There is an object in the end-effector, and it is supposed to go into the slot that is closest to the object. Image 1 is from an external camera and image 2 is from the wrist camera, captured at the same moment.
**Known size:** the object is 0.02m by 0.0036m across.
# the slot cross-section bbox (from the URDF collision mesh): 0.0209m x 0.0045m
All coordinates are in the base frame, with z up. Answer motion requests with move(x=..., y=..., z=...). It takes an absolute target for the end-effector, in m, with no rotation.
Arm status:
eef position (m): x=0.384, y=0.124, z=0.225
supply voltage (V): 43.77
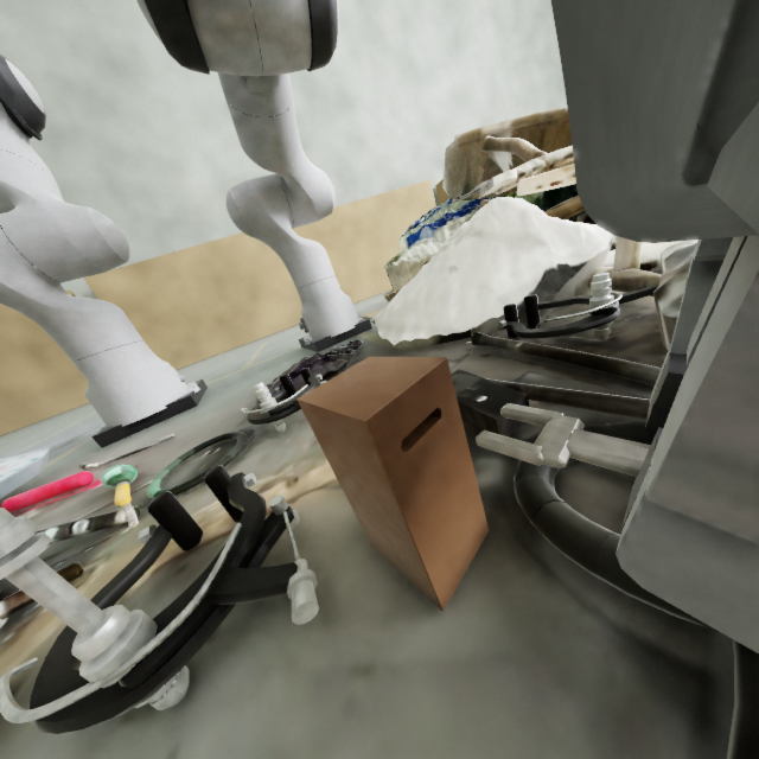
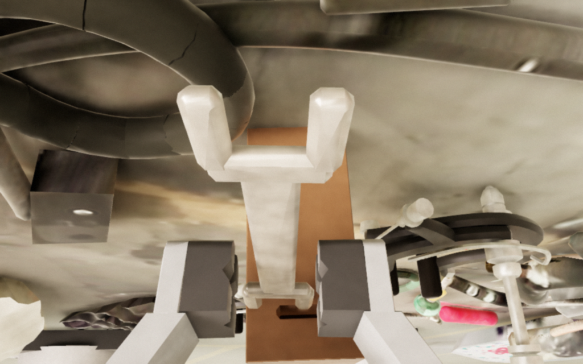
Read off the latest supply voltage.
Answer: 43.77 V
